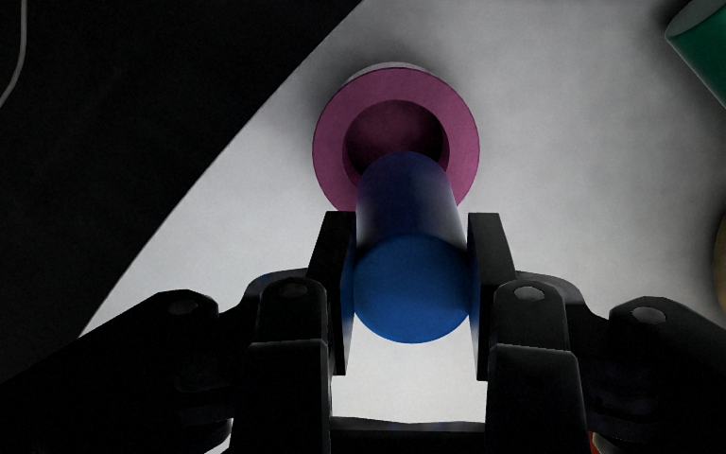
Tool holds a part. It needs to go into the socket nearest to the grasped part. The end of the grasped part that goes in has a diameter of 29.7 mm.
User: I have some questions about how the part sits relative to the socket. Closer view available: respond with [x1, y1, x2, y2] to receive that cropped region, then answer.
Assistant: [250, 10, 580, 340]
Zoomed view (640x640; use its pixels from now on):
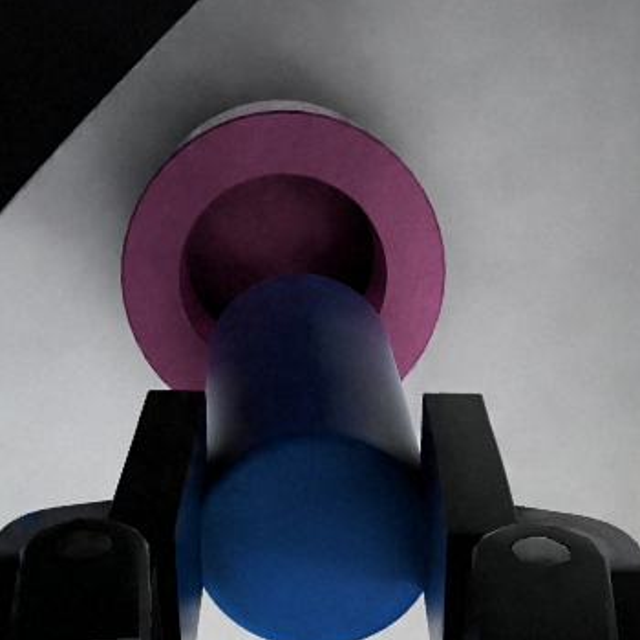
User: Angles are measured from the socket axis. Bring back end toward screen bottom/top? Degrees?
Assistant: Toward screen top, 8°
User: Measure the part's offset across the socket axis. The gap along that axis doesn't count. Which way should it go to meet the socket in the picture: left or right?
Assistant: Left
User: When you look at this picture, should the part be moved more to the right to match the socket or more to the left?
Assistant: left
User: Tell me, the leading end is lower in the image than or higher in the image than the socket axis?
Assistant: Lower
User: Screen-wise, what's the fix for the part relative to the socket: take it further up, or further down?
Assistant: Take it further up on the screen.
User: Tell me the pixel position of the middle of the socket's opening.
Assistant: (282, 278)
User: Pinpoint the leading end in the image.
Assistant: (298, 358)
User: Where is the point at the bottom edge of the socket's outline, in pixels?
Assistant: (281, 379)
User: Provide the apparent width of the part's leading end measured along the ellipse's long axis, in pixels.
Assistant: 182
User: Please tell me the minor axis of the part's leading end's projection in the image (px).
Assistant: 168
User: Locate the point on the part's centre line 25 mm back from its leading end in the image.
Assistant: (303, 422)
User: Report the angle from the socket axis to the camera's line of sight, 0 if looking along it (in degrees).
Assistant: 10
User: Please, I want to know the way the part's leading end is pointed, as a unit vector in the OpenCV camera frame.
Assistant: [0.03, -0.41, 0.91]
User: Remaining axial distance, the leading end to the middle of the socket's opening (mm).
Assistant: Can't tell exactly from nearly end-on: about 0 to 19 mm. A side view would help.
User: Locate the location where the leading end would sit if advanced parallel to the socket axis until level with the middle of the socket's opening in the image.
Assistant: (298, 353)
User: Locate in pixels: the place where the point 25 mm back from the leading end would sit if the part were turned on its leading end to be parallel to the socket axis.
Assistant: (304, 398)
